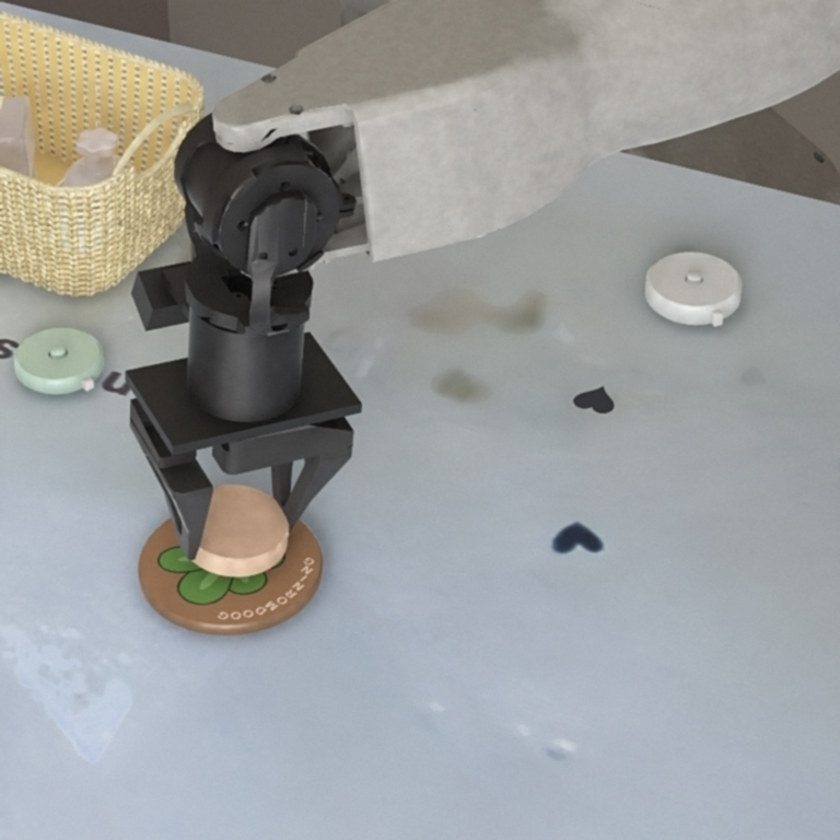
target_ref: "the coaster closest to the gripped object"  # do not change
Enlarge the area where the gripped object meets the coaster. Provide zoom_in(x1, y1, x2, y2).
zoom_in(70, 400, 460, 790)
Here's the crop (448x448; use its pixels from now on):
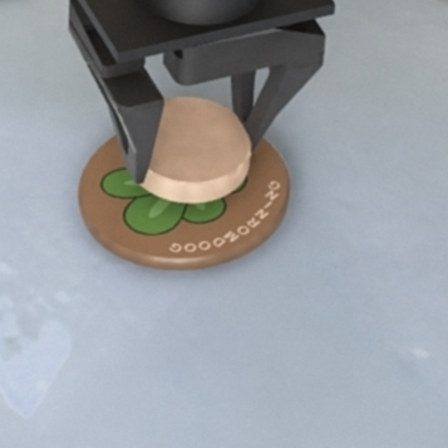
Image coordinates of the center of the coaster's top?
x=184, y=184
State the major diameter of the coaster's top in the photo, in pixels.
210
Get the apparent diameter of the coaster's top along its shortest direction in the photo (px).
145
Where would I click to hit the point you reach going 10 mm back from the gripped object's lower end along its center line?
x=189, y=145
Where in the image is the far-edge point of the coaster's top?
x=179, y=113
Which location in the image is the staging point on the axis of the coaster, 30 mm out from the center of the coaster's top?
x=181, y=136
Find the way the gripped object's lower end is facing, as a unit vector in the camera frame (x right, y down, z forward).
[-0.12, 0.73, 0.67]
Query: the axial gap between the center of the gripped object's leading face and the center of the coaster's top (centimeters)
0.58
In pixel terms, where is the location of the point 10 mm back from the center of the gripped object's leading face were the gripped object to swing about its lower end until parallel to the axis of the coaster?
x=186, y=144
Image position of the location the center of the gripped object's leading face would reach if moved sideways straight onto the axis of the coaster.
x=183, y=175
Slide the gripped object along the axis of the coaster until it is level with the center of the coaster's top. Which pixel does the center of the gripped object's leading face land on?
x=188, y=169
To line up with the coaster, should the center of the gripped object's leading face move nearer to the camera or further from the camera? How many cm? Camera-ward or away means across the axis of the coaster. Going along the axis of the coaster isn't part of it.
0.96 cm nearer
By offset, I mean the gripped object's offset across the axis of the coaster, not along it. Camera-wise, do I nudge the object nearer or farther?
nearer
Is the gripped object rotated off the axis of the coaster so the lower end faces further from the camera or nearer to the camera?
Further
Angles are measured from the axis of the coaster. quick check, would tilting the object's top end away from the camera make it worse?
no
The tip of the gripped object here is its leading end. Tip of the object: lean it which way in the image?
Right
